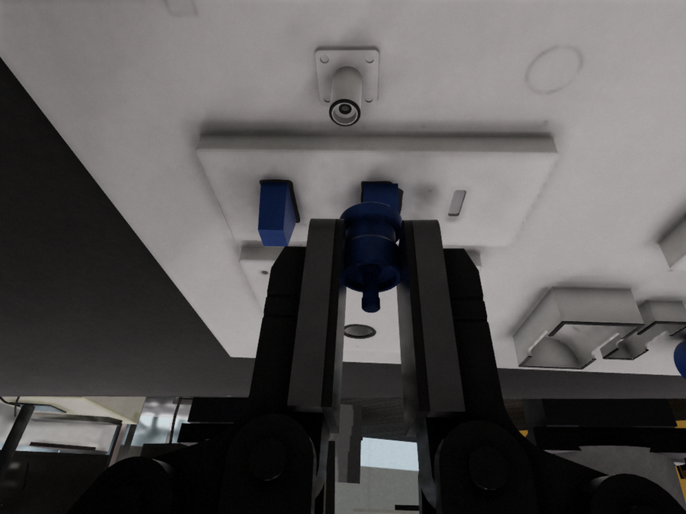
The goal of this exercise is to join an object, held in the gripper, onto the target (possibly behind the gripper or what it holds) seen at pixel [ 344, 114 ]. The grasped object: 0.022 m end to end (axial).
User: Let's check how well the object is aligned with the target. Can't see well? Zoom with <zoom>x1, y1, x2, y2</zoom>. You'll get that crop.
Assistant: <zoom>150, 0, 510, 360</zoom>
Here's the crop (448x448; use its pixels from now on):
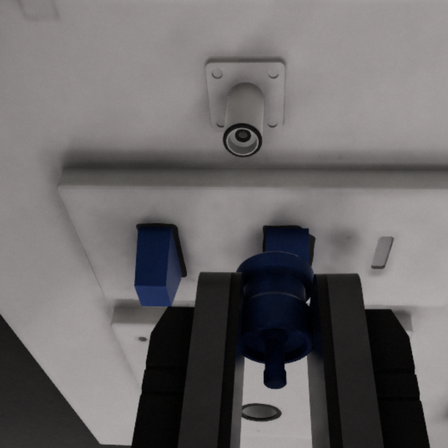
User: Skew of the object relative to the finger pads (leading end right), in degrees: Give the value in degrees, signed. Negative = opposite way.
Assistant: 0
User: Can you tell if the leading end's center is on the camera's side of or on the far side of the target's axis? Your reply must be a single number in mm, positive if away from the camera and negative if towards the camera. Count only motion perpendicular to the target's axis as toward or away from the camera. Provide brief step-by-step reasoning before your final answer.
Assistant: Leading end at [274, 276], target at [242, 142]
Gap along the axis ≈ 33.1 mm
Pushed straight on, it lands at [277, 157]
Its miss has a component of 14.3 px away from the camera
Scale that way ≈ 3.87 px/mm
Offset = 14.3 / 3.87 = 3.7 mm
So: 3.7
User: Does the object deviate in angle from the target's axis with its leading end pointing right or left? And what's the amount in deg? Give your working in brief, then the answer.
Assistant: Leading end at [274, 276]
20 mm back along its center line: [274, 373]
If it were straight, that would be at [272, 373]
The difference has a component of 1.8 px right
At about 6.25 px/mm, that's 1.8 / 6.25 = 0.3 mm
Its back end leans asin(0.3 / 20) = 1° that way, so its leading end points left
So: Left, 1 degree
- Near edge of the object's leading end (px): [277, 249]
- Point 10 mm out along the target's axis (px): [239, 173]
